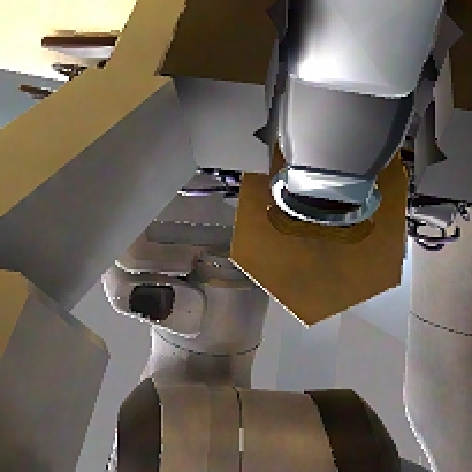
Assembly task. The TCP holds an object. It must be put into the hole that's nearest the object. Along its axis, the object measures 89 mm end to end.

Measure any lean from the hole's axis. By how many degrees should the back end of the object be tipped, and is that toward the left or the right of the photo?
5°, toward the left.
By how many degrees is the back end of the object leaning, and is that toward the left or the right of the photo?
5°, toward the right.
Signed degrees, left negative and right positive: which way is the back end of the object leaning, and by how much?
+5°
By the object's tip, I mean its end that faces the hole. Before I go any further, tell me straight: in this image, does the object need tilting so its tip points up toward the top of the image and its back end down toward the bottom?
Yes
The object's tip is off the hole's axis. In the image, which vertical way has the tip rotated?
Down
